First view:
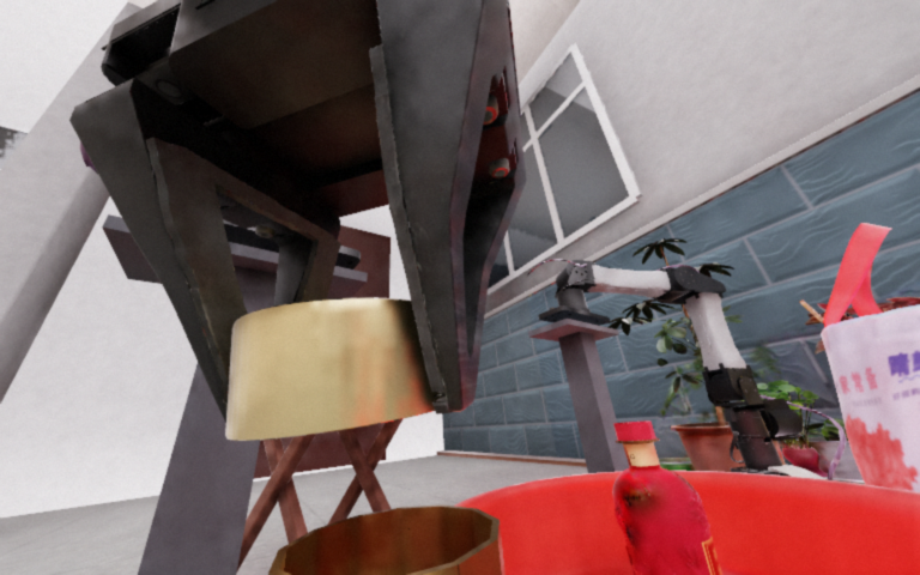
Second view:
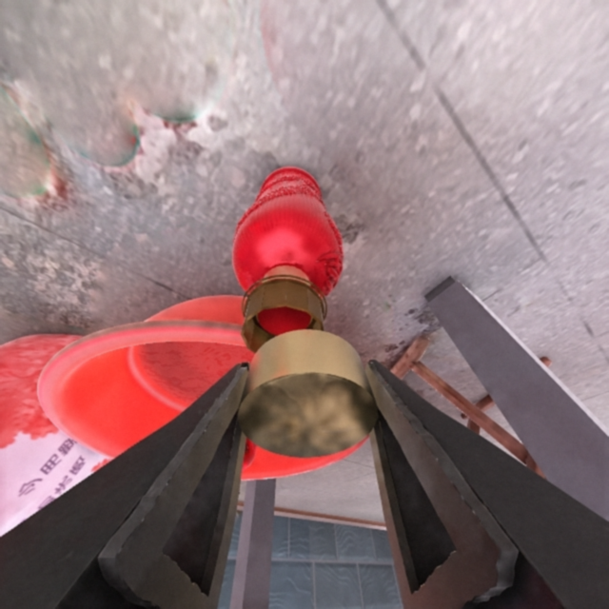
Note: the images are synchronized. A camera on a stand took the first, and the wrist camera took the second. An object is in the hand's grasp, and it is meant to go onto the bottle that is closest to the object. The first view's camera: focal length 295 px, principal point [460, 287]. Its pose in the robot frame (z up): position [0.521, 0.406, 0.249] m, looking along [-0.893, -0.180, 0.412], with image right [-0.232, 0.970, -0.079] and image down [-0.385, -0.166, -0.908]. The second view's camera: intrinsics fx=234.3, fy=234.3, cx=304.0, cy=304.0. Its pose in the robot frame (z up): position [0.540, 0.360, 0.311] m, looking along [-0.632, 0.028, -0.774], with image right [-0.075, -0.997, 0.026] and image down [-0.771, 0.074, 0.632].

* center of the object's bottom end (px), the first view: [354, 416]
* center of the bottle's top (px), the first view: [394, 533]
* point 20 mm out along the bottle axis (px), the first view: [395, 421]
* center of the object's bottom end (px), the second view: [306, 373]
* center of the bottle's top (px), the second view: [283, 336]
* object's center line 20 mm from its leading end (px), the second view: [307, 416]
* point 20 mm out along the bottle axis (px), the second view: [281, 370]
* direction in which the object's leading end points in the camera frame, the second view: [-0.02, -0.51, 0.86]
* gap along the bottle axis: 22.0 mm
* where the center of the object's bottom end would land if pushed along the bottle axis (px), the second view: [304, 335]
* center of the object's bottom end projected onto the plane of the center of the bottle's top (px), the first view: [346, 533]
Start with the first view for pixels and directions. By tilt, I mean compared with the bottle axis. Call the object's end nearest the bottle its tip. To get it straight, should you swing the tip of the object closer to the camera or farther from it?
closer
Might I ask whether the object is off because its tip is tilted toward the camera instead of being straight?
No
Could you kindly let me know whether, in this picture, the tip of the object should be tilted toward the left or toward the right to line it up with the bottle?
The tip should be tilted toward the left.
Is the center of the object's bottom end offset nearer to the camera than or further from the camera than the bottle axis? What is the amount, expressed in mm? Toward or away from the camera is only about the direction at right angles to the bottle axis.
further, 5.3 mm
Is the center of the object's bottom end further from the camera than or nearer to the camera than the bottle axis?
further
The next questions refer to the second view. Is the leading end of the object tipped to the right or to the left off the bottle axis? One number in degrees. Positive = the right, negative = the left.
0.6
